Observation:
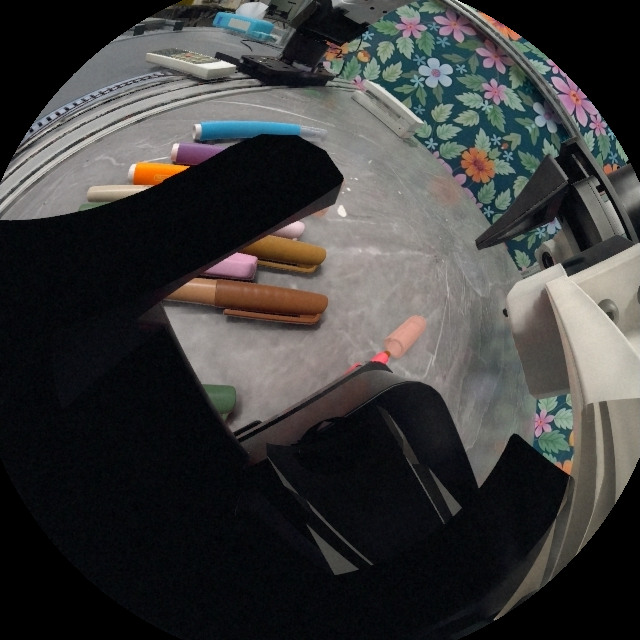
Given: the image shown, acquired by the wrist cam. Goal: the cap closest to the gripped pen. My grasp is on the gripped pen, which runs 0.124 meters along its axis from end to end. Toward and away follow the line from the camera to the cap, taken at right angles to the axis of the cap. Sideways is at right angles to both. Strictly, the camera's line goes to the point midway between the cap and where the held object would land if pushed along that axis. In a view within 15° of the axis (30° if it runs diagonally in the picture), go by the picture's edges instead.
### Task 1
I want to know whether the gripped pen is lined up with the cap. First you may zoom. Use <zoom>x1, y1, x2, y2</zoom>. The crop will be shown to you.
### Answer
<zoom>340, 300, 440, 400</zoom>
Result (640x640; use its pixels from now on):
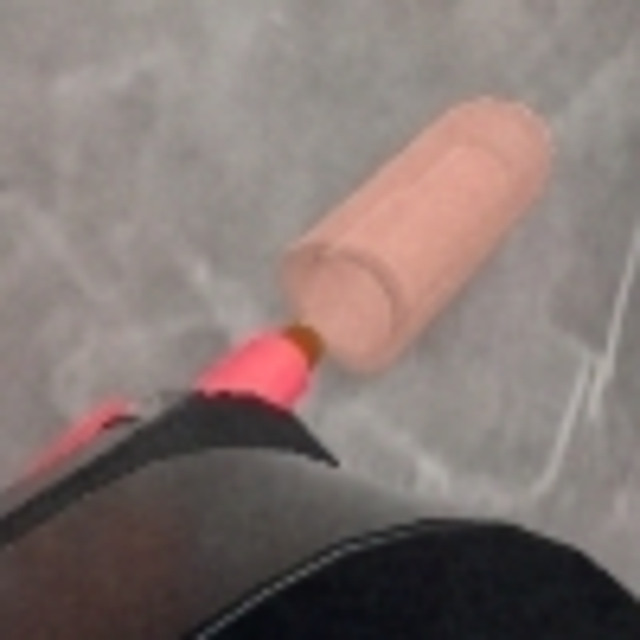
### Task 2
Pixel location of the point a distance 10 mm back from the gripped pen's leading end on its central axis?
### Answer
[266, 383]
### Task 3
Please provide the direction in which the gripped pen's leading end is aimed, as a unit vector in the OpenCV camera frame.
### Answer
[0.68, -0.39, 0.62]
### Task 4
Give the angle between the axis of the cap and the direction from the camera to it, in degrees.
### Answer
46°
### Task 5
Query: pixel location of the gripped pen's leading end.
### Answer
[317, 332]
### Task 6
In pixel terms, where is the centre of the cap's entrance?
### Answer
[345, 304]
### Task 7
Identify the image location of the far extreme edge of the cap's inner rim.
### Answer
[318, 330]
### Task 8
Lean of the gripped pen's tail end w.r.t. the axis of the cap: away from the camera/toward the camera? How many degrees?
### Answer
toward, 4°
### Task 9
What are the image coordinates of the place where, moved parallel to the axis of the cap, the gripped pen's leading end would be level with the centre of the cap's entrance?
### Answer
[338, 313]
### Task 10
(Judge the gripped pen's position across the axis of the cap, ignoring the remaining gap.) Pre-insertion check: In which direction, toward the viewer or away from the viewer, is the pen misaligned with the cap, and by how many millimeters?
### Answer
Away from the viewer, 2 mm
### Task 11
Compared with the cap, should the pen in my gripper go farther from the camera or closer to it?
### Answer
It should go closer to the camera.
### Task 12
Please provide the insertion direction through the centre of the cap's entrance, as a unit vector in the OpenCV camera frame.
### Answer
[0.71, -0.42, 0.56]
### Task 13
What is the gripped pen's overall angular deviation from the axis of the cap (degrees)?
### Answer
4°
